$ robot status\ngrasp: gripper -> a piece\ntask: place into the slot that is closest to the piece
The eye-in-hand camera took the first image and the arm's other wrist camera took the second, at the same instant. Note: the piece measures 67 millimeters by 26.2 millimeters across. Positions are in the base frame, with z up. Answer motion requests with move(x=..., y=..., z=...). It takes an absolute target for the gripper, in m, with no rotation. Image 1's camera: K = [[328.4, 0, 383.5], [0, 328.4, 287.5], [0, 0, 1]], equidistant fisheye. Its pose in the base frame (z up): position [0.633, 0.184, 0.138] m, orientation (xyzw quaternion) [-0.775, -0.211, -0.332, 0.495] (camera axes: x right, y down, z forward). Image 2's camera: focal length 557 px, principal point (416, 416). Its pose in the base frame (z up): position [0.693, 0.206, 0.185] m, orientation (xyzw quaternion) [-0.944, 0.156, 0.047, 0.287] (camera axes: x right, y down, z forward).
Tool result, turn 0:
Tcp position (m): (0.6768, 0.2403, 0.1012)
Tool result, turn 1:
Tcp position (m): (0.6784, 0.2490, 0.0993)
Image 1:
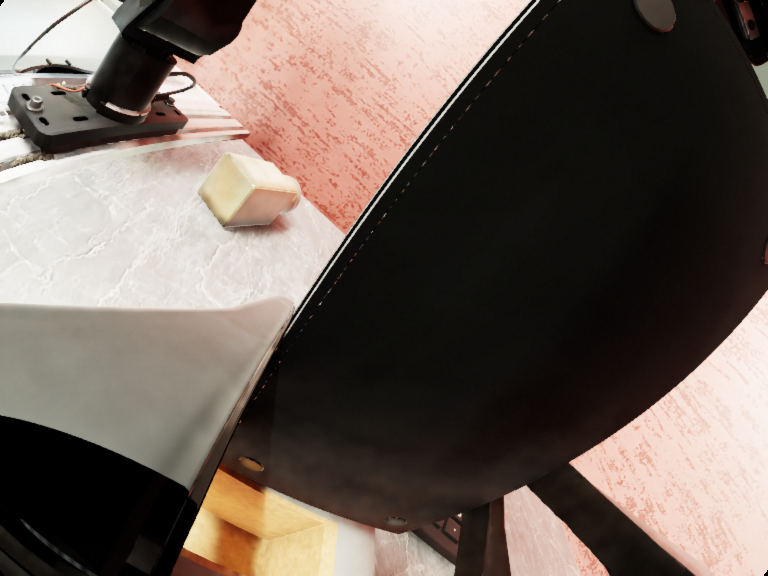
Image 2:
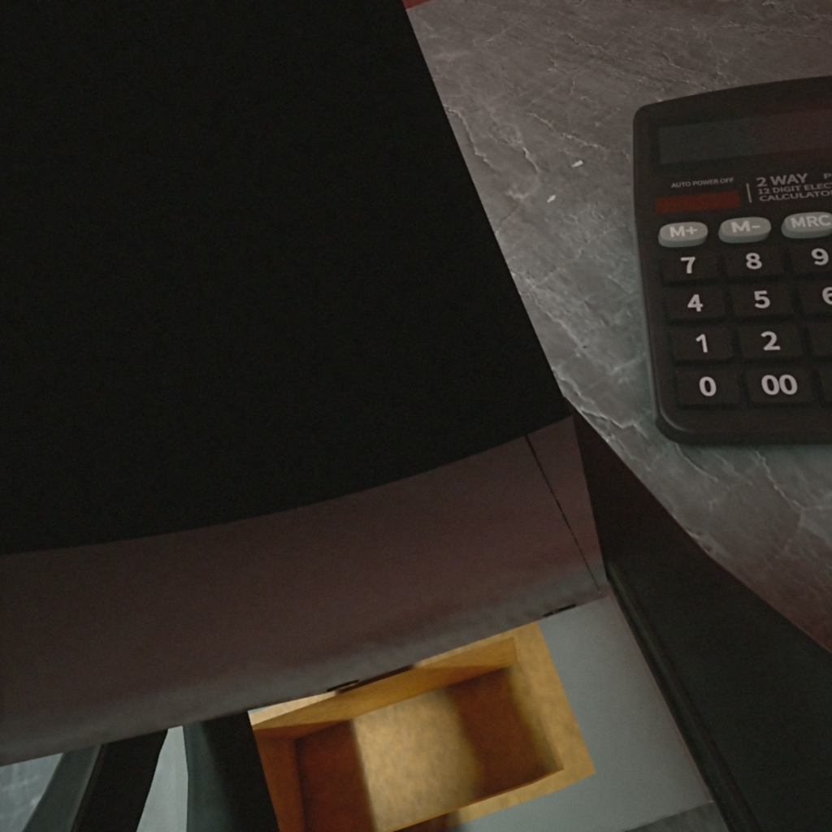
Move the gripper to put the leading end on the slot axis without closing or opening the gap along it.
move(x=0.6561, y=0.2229, z=0.0993)
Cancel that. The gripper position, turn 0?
(0.6768, 0.2403, 0.1012)
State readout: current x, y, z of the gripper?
(0.6784, 0.2490, 0.0993)
